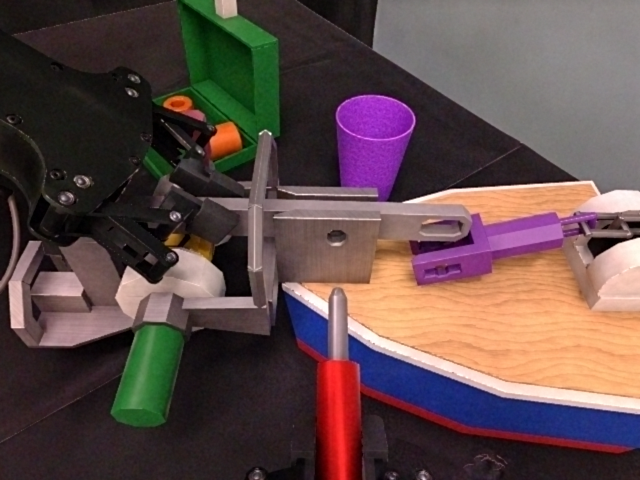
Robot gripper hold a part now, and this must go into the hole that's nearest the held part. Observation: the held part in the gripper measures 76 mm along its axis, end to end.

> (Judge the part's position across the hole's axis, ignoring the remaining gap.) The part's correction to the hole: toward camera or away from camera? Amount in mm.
Away from camera, 3.0 mm.

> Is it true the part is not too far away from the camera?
Yes

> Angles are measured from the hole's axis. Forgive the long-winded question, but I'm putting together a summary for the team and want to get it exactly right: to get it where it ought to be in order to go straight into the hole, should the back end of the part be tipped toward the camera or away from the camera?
Toward

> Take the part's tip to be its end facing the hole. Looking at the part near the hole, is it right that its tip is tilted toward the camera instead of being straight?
Yes

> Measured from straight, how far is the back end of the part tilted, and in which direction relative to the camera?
9°, away from the camera
